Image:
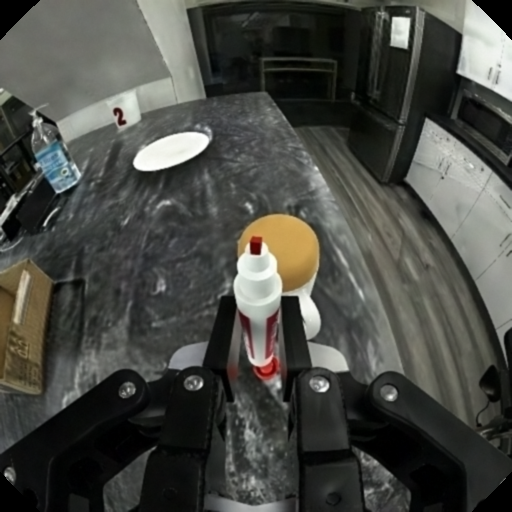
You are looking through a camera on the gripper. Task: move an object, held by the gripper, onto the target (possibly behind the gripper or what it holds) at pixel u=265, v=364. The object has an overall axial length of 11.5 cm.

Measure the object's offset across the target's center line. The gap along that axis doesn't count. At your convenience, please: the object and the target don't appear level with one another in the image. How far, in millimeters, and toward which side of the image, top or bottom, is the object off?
Toward the top, 6.3 mm
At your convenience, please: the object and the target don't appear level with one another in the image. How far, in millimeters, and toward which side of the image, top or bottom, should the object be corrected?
Toward the bottom, 6.3 mm
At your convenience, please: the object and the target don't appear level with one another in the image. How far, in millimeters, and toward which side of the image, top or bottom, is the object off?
Toward the top, 6.3 mm
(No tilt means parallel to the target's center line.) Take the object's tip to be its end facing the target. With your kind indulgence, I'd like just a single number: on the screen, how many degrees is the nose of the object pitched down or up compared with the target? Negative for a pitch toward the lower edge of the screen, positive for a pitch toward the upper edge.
-3°
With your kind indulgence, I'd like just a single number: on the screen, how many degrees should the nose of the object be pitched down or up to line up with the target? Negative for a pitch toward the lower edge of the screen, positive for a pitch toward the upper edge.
+3°
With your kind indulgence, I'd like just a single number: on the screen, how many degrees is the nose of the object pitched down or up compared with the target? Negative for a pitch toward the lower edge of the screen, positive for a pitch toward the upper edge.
-3°
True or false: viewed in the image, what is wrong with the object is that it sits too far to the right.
False
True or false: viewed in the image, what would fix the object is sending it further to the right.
True
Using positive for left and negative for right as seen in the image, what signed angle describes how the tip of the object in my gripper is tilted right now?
2°
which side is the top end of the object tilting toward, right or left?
right
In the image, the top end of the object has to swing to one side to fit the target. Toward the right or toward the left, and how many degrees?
Toward the left, 2°
